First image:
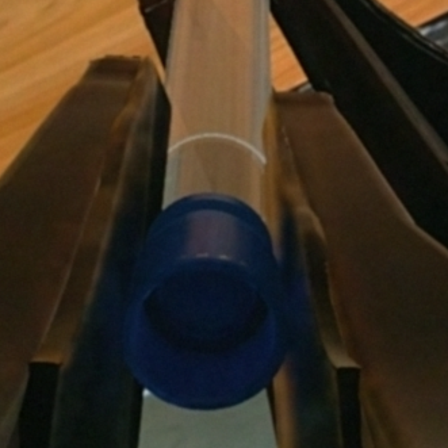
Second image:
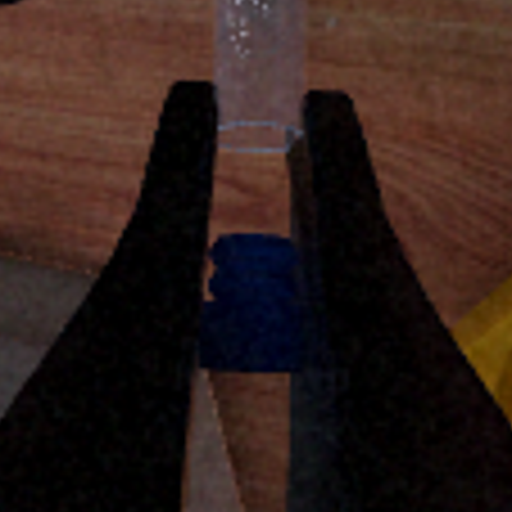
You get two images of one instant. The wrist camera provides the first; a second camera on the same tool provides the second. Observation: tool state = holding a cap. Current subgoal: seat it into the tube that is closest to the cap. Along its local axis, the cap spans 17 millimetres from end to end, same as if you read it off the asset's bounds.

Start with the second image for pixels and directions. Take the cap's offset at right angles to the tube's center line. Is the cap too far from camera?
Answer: Yes
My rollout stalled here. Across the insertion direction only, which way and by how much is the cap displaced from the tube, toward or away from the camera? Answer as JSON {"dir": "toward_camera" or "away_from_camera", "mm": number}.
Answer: {"dir": "away_from_camera", "mm": 1.6}
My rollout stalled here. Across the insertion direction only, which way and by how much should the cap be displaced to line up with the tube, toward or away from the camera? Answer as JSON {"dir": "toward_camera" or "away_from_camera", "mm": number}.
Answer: {"dir": "toward_camera", "mm": 1.6}
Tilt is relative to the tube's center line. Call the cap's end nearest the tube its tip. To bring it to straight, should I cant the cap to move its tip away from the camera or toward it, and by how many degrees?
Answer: Tip away from the camera, 6°
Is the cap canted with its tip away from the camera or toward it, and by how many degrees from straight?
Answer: Tip toward the camera, 6°
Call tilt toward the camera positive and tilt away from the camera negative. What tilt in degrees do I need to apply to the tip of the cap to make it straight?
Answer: -6°
